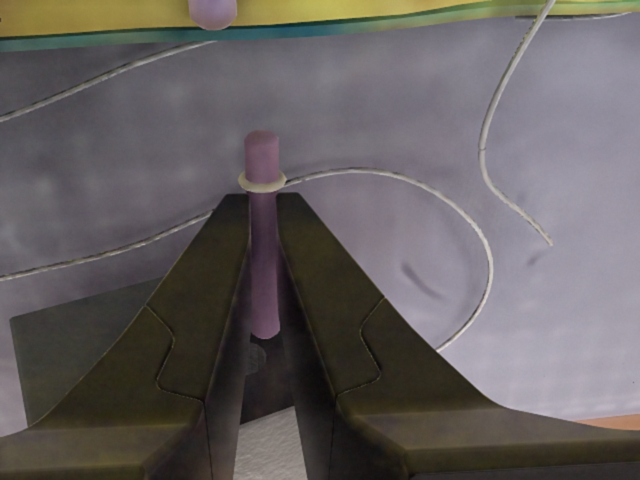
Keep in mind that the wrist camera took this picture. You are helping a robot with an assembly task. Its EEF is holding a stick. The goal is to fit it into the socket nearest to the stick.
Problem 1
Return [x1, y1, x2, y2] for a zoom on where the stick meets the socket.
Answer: [140, 190, 400, 450]
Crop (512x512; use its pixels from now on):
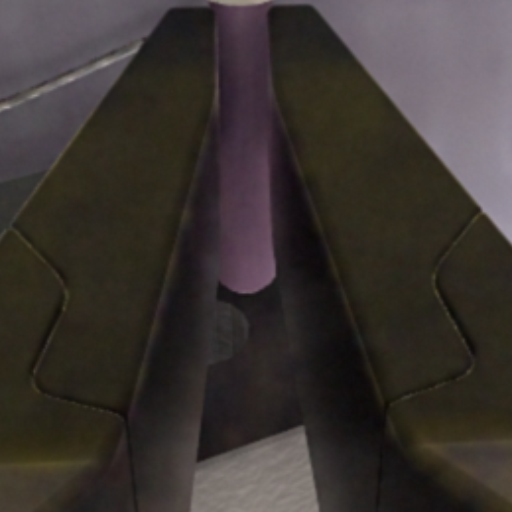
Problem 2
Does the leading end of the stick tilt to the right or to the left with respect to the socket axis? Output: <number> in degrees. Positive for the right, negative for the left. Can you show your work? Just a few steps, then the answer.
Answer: Leading end at (246, 280)
30 mm back along its center line: (241, 0)
If it were straight, that would be at (236, 21)
The difference has a component of 6.6 px to the right
At about 11.96 px/mm, that's 6.6 / 11.96 = 0.6 mm
Its rear end leans asin(0.6 / 30) = 1° that way, so its leading end points to the left
Final answer: -1
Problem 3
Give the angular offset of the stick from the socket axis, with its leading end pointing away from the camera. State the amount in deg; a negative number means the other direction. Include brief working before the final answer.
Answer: Leading end at (246, 280)
30 mm back along its center line: (241, 0)
If it were straight, that would be at (236, 21)
The difference has a component of 22.9 px further from the camera
At about 6.66 px/mm, that's 22.9 / 6.66 = 3.4 mm
Its rear end leans asin(3.4 / 30) = 7° that way, so its leading end points nearer to the camera
Final answer: -7
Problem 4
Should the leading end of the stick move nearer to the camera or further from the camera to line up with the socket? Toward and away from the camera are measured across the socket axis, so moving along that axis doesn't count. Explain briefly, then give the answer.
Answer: Leading end at (246, 280), socket at (205, 331)
Gap along the axis ≈ 4.4 mm
Pushed straight in, it lands at (247, 311)
Its miss has a component of 16.4 px further from the camera
Scale that way ≈ 7.56 px/mm
Offset = 16.4 / 7.56 = 2.2 mm
Final answer: Nearer
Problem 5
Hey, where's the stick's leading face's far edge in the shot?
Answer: (245, 262)
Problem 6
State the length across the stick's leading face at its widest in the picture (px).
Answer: 58 px
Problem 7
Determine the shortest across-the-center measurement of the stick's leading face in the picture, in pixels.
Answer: 36 px
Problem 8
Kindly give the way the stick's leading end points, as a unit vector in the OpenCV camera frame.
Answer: [-0.02, 0.86, 0.51]
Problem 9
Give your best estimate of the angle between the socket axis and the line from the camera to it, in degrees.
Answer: 43 degrees
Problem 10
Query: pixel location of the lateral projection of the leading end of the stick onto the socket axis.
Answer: (202, 299)
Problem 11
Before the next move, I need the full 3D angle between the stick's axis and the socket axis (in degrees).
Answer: 7 degrees
